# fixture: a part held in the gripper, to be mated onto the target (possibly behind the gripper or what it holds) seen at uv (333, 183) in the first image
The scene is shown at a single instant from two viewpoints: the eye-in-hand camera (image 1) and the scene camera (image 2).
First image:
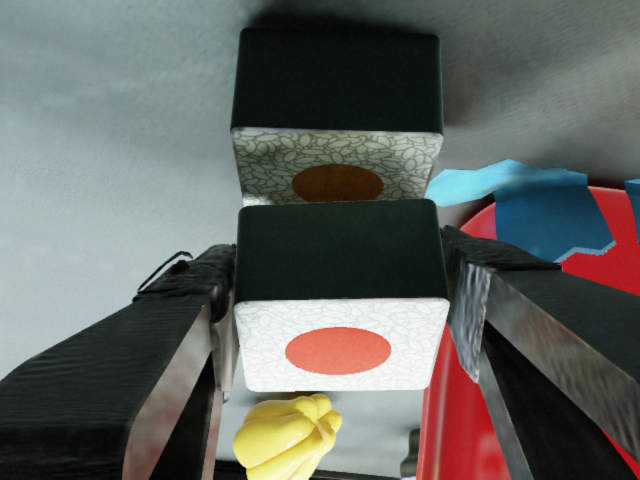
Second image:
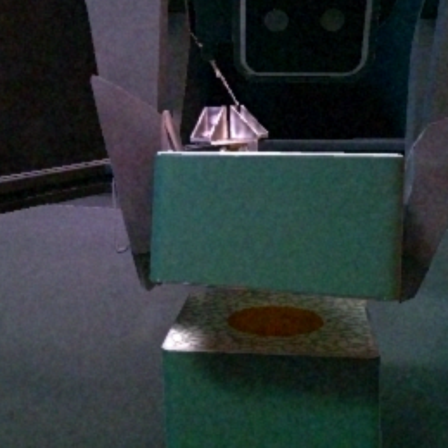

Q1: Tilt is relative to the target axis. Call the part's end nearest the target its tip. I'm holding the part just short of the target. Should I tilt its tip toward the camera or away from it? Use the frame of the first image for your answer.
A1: Toward the camera.

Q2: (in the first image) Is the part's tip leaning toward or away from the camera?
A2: It's leaning away from the camera.

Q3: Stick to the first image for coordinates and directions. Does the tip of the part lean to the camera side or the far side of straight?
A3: It leans to the far side, by 10.8°.

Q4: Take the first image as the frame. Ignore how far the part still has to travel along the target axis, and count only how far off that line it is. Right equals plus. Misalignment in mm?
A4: 0.6 mm

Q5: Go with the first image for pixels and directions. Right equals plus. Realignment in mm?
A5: -0.6 mm

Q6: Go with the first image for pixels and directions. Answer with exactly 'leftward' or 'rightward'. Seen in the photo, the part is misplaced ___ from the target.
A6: rightward

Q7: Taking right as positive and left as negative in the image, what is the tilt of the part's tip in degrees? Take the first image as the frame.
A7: -4.3°

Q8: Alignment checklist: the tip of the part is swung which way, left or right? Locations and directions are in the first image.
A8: left

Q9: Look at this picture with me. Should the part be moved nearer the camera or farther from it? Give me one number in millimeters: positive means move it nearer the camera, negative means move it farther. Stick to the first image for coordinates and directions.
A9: +12.5 mm

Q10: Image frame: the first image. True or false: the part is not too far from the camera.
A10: False

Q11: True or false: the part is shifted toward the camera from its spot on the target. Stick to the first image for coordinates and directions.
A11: False
